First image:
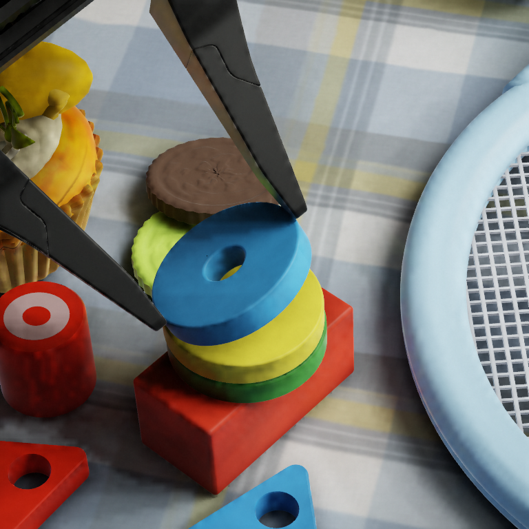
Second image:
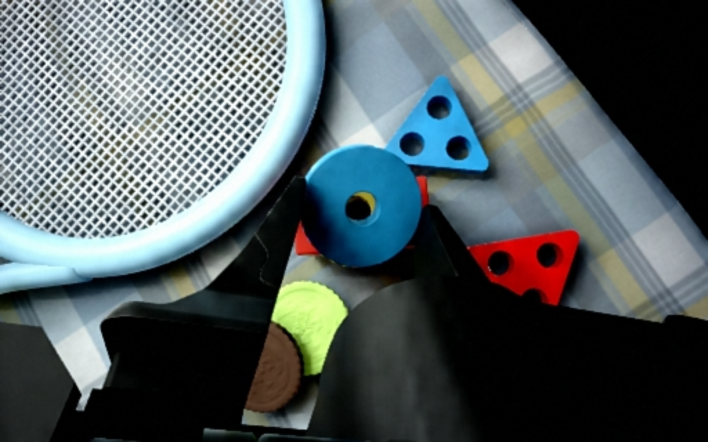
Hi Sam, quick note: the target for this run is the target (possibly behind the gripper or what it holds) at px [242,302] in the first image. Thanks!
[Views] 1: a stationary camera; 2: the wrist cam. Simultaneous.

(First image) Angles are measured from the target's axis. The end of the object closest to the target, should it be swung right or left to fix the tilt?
It should be swung left.

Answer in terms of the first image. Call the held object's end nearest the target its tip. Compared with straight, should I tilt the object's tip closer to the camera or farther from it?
Farther from the camera.

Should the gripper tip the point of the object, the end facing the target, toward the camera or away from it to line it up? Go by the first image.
Away from it

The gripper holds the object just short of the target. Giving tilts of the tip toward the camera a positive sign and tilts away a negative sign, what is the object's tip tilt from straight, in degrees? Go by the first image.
+6.4°

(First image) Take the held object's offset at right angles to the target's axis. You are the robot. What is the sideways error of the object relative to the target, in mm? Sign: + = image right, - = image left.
-0.7 mm

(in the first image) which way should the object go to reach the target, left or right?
right

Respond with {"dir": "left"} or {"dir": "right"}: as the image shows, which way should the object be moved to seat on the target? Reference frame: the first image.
{"dir": "right"}

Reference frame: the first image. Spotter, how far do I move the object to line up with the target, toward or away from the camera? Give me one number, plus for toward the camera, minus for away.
-2.2 mm
